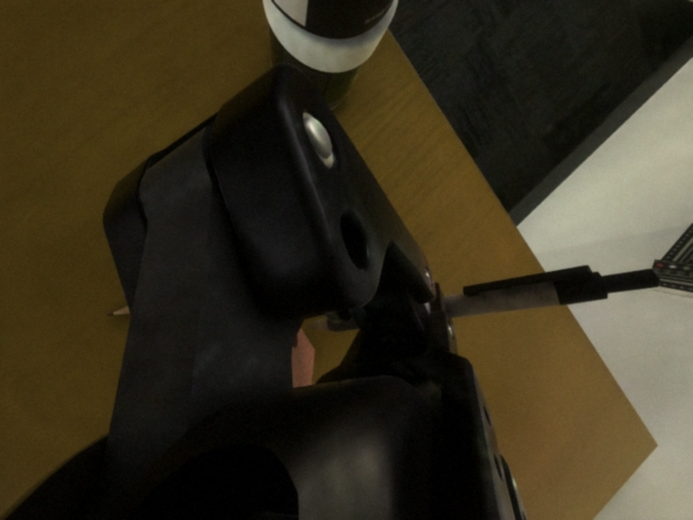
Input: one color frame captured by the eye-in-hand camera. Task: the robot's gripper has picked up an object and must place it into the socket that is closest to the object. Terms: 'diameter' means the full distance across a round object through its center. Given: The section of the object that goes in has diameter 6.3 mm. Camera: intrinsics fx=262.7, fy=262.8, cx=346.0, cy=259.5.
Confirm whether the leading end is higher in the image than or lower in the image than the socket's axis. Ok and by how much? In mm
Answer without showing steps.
Higher, 6.0 mm

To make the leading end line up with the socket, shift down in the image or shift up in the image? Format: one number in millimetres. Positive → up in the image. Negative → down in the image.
-6.0
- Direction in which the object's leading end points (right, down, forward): [-0.80, 0.24, 0.55]

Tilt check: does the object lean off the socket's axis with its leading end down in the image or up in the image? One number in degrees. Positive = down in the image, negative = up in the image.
-2

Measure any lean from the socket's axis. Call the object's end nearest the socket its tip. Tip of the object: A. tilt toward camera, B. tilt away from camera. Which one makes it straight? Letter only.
A

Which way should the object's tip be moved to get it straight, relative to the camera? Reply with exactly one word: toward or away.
toward
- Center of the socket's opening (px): (294, 339)
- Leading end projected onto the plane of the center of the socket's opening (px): (293, 328)

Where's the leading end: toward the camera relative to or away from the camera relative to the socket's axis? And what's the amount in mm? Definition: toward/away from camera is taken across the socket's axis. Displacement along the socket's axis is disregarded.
Away, 0.3 mm
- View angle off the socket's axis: 67°
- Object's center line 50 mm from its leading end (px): (382, 315)
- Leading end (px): (307, 326)
